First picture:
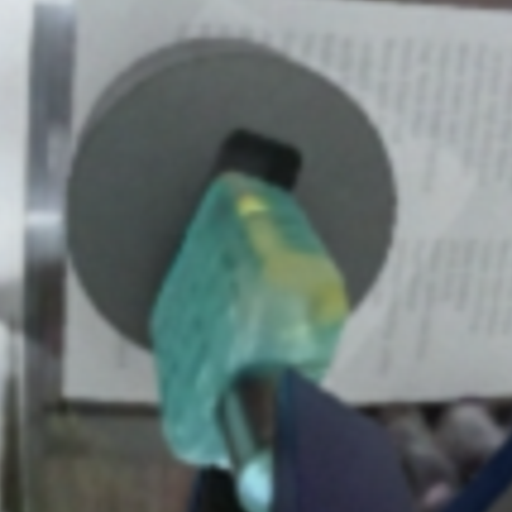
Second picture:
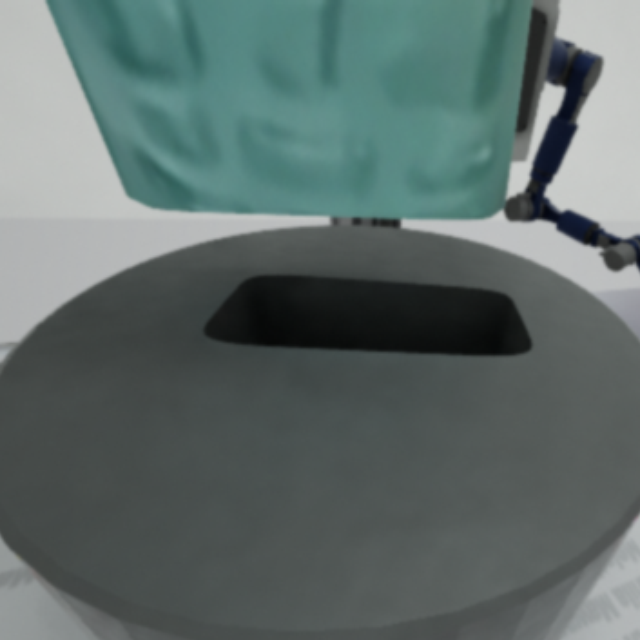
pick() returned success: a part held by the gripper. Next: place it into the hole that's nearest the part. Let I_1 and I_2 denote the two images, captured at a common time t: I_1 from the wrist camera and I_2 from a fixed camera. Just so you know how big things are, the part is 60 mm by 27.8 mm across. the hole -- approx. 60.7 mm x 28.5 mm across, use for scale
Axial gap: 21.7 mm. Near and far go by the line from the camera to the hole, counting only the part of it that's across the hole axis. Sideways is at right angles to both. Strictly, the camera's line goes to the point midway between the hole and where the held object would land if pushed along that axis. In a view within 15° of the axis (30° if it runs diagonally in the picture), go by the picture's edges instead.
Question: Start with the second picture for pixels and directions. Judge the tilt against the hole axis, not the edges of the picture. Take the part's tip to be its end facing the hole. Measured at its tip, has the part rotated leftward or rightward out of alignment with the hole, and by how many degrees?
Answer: Rightward, 4°
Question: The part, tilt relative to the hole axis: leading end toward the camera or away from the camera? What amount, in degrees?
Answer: 2° away
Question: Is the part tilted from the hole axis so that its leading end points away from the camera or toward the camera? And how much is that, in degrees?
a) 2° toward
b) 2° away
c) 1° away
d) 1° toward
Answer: b
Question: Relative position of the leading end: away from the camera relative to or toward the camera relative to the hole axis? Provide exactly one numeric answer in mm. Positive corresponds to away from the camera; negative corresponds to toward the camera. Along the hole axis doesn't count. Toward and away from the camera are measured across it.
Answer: 5.4
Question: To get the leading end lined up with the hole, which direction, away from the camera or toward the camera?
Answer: toward
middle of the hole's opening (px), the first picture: (234, 221)
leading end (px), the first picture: (220, 263)
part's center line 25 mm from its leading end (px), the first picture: (232, 300)
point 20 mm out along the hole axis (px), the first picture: (243, 240)
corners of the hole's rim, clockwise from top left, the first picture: (230, 123), (309, 152), (239, 311), (161, 286)
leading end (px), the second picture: (336, 194)
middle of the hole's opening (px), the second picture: (381, 311)
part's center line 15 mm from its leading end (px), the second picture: (326, 100)
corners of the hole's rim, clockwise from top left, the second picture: (250, 271), (508, 290), (540, 359), (189, 342)
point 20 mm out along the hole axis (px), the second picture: (384, 215)
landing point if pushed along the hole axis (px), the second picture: (340, 298)
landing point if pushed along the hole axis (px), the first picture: (212, 240)
